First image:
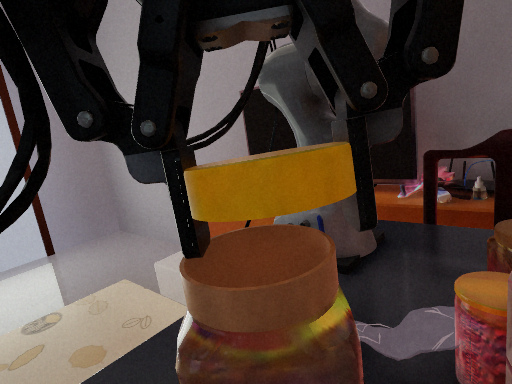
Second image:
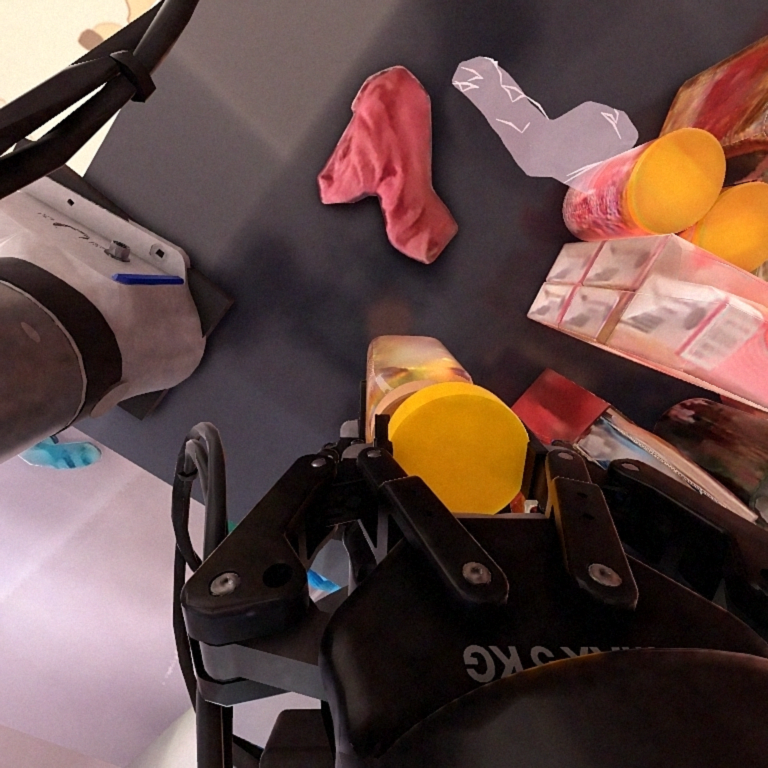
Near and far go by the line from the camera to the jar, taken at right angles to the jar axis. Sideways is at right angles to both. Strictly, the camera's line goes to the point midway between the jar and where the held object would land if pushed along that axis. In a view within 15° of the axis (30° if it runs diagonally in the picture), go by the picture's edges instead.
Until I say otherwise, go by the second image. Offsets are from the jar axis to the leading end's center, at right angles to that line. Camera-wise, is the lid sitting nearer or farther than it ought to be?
nearer
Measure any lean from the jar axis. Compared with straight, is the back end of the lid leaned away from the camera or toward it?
Toward the camera
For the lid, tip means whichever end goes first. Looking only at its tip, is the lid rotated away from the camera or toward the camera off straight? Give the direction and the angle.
Away from the camera, 4°
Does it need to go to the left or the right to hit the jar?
left
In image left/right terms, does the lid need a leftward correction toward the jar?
Yes
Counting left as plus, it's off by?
-10 mm
